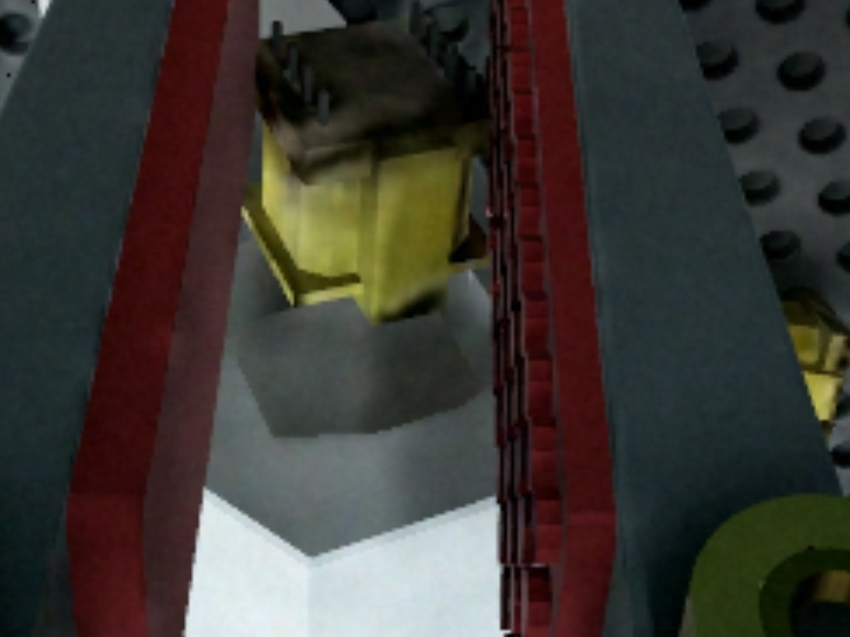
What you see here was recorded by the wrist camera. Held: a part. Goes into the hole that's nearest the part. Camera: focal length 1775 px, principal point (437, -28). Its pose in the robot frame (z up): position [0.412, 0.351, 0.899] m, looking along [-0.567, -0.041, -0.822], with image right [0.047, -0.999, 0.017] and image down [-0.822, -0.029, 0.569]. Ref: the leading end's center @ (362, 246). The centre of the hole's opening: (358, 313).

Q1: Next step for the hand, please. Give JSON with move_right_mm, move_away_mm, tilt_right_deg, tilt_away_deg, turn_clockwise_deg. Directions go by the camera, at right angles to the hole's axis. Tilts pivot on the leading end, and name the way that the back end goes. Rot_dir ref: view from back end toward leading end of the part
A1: {"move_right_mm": -0.2, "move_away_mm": 5.4, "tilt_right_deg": -1, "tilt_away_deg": -8, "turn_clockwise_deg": -2}
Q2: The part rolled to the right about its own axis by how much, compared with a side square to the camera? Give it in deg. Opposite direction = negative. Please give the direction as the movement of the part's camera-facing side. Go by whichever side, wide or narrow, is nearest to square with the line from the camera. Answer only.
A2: 22.2
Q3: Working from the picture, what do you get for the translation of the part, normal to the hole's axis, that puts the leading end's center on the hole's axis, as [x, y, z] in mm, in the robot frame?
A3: [0.0, 0.2, -5.4]
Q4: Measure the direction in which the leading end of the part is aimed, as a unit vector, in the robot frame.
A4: [-0.99, 0.01, 0.14]
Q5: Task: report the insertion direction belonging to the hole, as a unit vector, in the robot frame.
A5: [-1.00, 0.00, 0.00]
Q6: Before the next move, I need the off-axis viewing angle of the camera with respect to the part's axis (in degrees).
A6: 54.6°
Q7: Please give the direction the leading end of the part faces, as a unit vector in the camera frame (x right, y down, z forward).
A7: [-0.06, 0.89, 0.45]
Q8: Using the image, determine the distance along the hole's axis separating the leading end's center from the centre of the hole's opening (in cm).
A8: 1.2 cm
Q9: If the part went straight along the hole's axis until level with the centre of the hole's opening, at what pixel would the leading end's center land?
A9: (358, 365)
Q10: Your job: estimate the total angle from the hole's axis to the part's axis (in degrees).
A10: 8.0°
